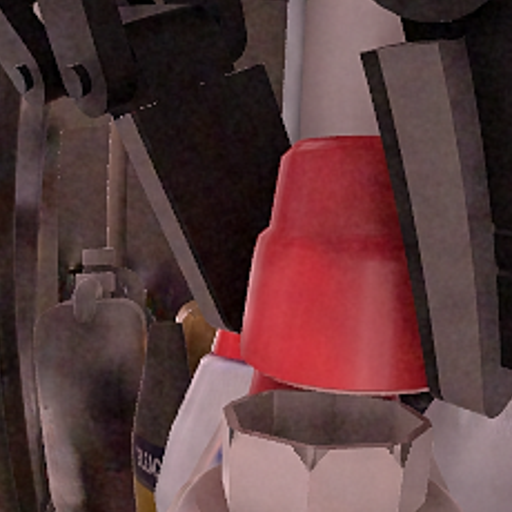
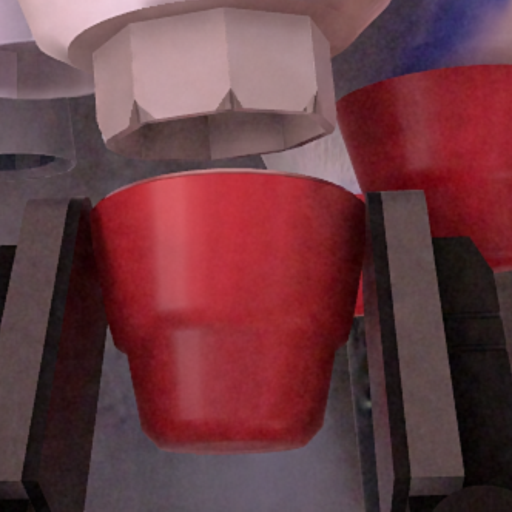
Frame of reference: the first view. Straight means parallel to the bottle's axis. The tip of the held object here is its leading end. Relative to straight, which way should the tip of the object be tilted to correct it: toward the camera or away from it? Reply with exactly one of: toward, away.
toward
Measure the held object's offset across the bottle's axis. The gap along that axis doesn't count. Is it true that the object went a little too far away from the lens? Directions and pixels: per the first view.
Yes
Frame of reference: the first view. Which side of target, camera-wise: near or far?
Far.
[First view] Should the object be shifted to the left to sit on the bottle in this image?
Yes
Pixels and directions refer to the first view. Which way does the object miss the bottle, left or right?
right
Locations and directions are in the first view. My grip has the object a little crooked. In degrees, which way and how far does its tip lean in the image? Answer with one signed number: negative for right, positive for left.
-4°
